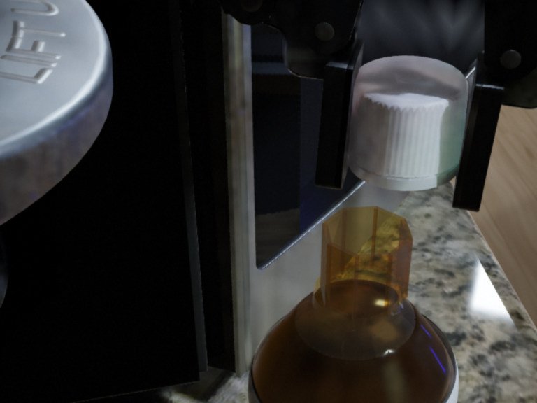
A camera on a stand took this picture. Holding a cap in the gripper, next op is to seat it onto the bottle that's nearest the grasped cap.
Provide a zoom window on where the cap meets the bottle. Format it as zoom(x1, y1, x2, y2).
zoom(237, 20, 537, 320)
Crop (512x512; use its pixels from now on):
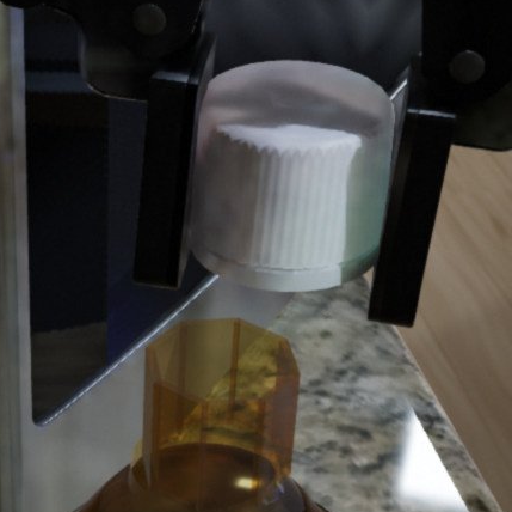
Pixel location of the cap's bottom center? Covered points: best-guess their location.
(284, 241)
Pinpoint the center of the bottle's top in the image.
(221, 359)
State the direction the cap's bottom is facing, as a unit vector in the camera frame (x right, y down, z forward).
[0.03, 0.84, 0.54]
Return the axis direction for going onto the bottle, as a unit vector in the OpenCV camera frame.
[0.01, 0.83, 0.55]
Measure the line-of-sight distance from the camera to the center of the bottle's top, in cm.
26.7 cm
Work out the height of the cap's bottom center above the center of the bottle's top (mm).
21 mm
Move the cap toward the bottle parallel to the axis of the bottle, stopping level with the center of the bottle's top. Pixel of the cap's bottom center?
(275, 352)
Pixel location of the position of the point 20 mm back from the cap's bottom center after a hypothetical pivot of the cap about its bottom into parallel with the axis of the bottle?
(293, 127)
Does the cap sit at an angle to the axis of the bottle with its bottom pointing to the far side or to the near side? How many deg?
near side, 1°
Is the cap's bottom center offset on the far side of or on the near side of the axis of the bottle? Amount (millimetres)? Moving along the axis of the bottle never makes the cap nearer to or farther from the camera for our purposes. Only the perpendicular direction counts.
far side, 3 mm
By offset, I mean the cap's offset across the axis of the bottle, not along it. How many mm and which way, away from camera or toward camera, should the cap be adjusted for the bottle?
3 mm toward the camera.
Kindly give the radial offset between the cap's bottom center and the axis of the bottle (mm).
9 mm
